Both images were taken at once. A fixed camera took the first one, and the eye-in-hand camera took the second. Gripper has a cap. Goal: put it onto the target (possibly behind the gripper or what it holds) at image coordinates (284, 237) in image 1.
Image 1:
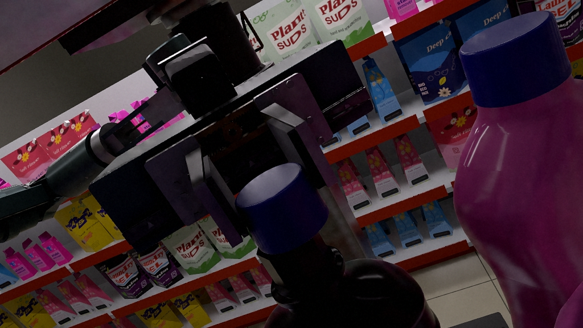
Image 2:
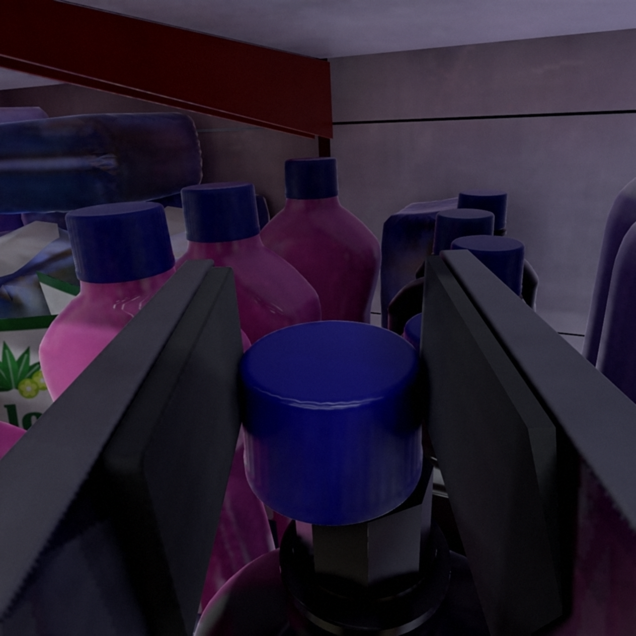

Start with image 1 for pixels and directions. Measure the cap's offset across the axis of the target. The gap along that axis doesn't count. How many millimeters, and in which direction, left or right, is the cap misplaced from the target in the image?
5 mm, right
